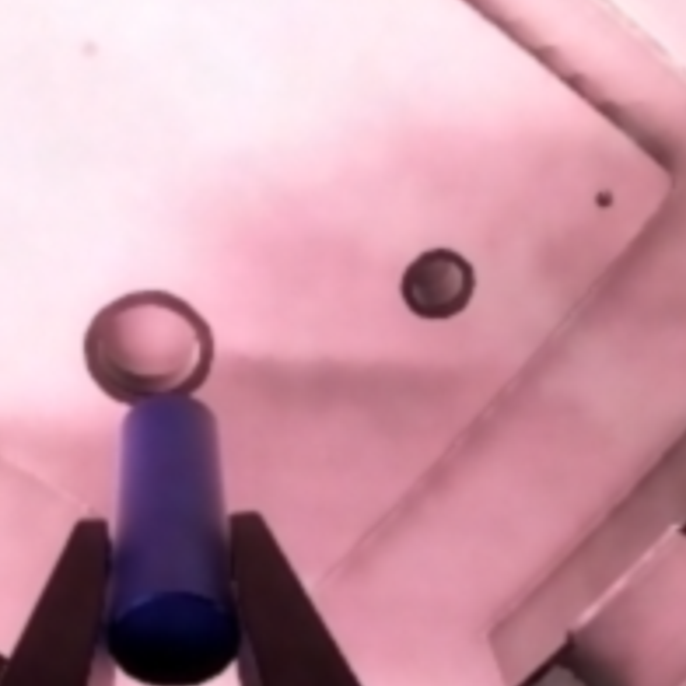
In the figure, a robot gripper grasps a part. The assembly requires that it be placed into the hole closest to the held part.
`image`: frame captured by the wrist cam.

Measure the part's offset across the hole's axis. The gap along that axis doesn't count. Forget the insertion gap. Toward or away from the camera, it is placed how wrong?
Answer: Too far away from the camera
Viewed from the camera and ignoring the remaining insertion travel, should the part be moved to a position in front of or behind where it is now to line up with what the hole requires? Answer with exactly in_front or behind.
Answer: in_front
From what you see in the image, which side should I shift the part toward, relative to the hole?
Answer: The left
